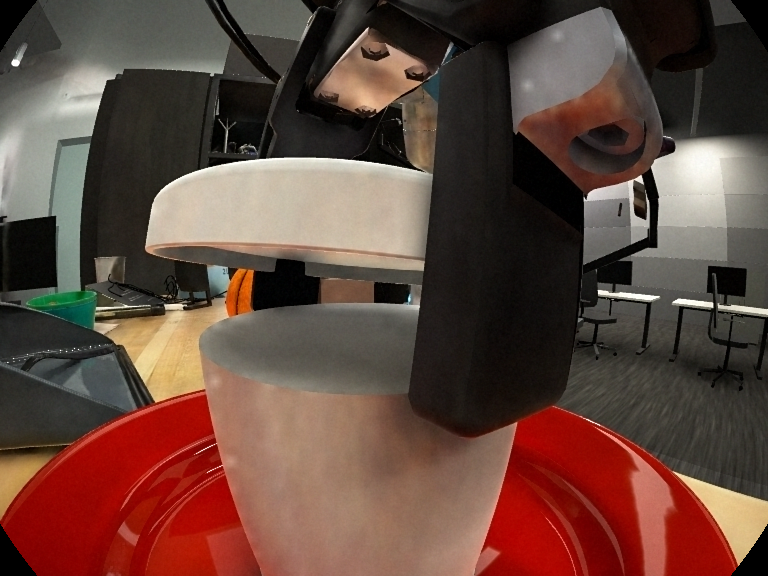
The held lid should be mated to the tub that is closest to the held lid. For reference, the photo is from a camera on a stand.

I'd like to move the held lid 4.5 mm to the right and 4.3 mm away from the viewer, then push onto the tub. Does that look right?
No. Tilt the held lid's top 5° to the left and 6° toward the viewer, pivoting on its bottom. Then make that move, and slide it straight on.
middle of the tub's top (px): (363, 325)
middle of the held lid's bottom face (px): (343, 274)
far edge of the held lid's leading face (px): (346, 280)
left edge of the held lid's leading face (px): (178, 261)
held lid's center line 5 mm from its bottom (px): (346, 251)
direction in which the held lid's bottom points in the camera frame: [-0.09, 1.00, -0.02]
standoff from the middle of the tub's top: 12.0 mm
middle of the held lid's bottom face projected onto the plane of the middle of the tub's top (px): (343, 330)
